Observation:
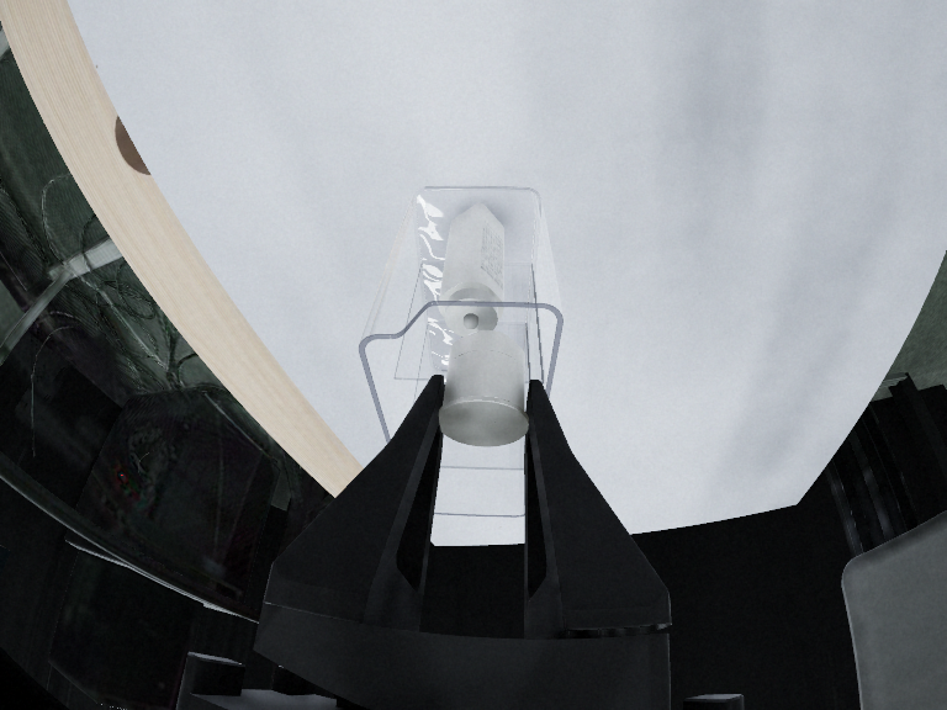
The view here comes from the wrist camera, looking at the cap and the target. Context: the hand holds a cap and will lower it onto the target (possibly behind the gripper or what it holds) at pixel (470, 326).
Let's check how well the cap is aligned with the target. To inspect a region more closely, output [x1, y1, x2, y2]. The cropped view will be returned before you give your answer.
[390, 280, 570, 460]
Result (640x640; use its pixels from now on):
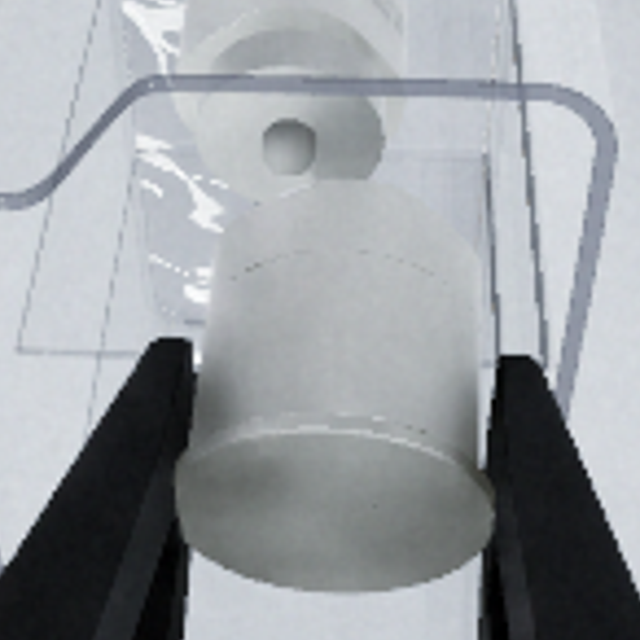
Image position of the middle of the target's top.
[287, 166]
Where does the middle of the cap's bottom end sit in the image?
[346, 268]
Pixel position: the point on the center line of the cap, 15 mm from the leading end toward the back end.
[337, 405]
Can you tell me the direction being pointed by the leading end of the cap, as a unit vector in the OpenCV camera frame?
[0.07, -0.78, 0.63]
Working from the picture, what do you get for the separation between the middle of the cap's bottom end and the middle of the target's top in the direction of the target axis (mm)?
15.5
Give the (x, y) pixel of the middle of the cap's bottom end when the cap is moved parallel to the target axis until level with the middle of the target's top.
[350, 152]
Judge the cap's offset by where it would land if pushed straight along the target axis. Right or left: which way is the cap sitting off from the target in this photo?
right
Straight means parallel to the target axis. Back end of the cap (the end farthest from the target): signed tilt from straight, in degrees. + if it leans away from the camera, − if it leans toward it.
4.4°
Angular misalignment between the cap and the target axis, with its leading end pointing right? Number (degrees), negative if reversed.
+1.0
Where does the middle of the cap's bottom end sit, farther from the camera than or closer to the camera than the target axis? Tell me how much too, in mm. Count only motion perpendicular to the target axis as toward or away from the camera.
2.3 mm closer
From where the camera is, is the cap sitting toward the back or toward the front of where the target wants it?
front
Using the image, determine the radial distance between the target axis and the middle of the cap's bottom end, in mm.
6.6
